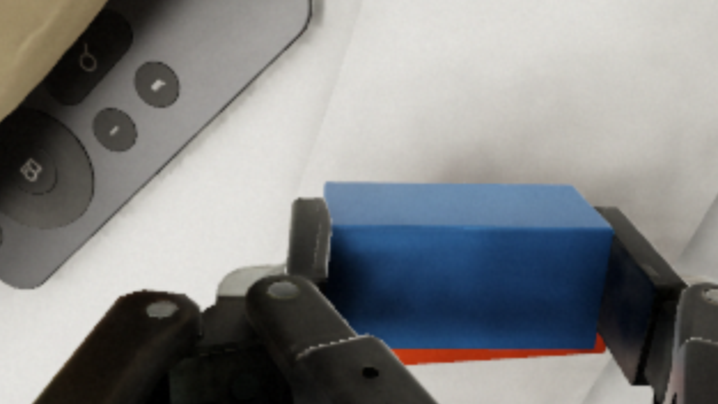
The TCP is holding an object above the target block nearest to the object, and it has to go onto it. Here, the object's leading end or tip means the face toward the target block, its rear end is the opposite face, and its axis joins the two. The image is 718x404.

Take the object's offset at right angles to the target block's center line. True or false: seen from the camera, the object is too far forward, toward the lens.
True
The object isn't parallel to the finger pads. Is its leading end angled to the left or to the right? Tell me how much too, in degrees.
0.7° right
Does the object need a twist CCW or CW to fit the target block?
It needs an 11.0° twist CCW.
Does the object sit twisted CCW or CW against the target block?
It sits twisted 11.0° CW.
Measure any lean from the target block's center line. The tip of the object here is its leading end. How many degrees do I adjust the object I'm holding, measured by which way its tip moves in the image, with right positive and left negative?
9.6°
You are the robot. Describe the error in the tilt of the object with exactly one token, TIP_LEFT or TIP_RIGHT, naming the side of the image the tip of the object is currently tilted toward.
TIP_LEFT
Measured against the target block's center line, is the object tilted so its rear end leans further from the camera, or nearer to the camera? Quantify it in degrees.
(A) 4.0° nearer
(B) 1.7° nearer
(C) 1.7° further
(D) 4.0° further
A
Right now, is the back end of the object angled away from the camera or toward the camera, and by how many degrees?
Toward the camera, 4.0 degrees
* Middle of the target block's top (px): (488, 318)
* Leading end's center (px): (445, 237)
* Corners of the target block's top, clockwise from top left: (369, 281), (605, 261), (608, 355), (385, 368)
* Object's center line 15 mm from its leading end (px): (454, 263)
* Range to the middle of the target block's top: 20.3 cm
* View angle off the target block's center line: 32.7°
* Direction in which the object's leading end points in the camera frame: [-0.03, -0.38, 0.92]
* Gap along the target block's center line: 7.5 mm
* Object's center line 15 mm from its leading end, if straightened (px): (443, 268)
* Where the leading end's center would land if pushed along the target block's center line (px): (445, 224)
